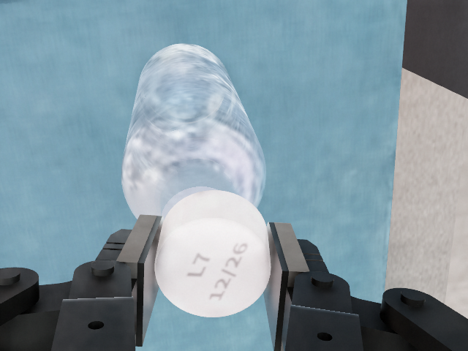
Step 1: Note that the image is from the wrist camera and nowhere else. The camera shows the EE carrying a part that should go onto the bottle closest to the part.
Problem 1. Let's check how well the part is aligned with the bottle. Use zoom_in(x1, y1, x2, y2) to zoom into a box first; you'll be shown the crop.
zoom_in(110, 90, 320, 300)
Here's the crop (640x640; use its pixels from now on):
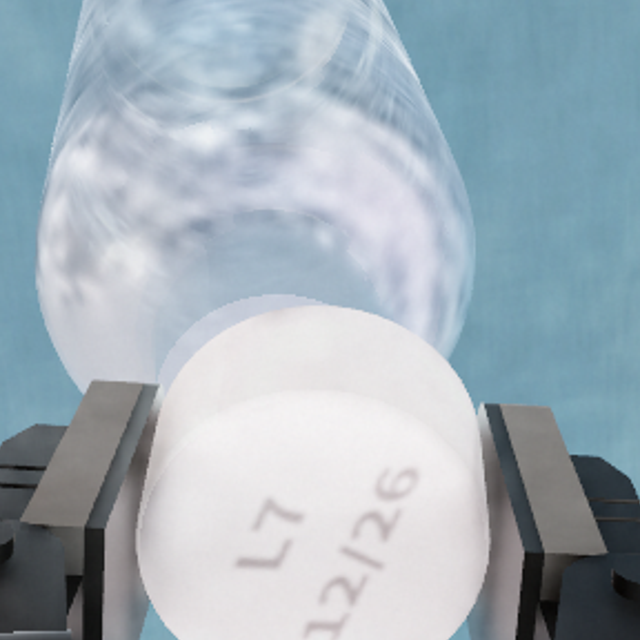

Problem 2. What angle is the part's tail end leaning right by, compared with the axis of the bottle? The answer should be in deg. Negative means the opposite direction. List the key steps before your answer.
Leading end at [318, 452]
10 mm back along its center line: [316, 507]
If it were straight, that would be at [327, 507]
The difference has a component of 11.6 px left
At about 10.78 px/mm, that's 11.6 / 10.78 = 1.1 mm
Its tail end leans asin(1.1 / 10) = 6° that way, so its leading end points right
Answer: -6

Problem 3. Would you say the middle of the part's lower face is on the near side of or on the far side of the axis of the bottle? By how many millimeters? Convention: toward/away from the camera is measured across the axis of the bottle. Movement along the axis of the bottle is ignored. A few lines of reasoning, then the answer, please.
Leading end at [318, 452], bottle at [274, 403]
Gap along the axis ≈ 17.0 mm
Pushed straight on, it lands at [303, 372]
Its miss has a component of 25.3 px to the near side
Scale that way ≈ 8.11 px/mm
Offset = 25.3 / 8.11 = 3.1 mm
Answer: 3.1 mm to the near side

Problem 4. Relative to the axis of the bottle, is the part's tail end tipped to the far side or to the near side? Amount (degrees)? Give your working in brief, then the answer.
If it were straight, the part would be seen about 31° from end-on
It's seen about 30° from end-on
Its tail end leans 31 - 30 = 1° to the near side, so its leading end points to the far side
Answer: 1° to the near side
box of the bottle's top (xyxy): [156, 296, 390, 504]
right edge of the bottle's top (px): [392, 383]
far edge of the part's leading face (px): [338, 587]
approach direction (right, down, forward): [-0.13, -0.40, 0.91]
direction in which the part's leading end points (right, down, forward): [-0.02, -0.39, 0.92]
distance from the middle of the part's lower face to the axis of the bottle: 4.8 mm
